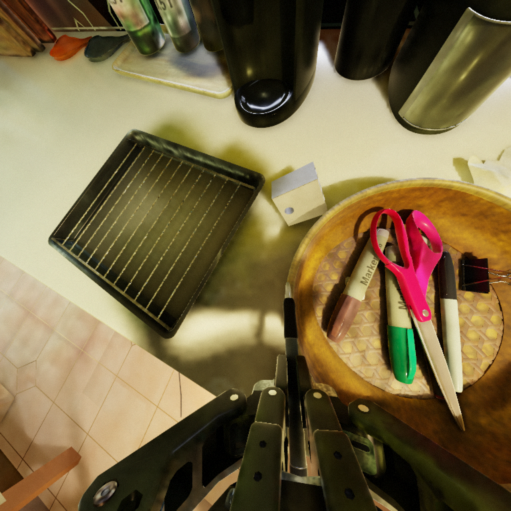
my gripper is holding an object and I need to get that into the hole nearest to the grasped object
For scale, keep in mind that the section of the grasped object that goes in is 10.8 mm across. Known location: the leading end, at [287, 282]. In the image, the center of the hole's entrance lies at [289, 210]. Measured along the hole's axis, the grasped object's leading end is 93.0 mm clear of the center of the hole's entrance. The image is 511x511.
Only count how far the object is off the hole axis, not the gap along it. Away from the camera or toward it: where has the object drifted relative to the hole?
Away from it
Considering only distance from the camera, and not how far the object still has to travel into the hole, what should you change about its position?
Move it closer to the camera
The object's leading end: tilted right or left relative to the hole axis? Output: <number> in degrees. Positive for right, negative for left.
0
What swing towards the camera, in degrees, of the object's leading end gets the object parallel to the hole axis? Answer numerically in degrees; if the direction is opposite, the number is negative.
-1
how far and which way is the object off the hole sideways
7 mm left
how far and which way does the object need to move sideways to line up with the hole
7 mm right
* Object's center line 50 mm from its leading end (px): [291, 341]
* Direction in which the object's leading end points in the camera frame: [0.04, -0.85, 0.53]
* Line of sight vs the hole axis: 43 deg
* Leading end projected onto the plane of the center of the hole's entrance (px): [283, 213]
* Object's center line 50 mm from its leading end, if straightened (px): [291, 341]
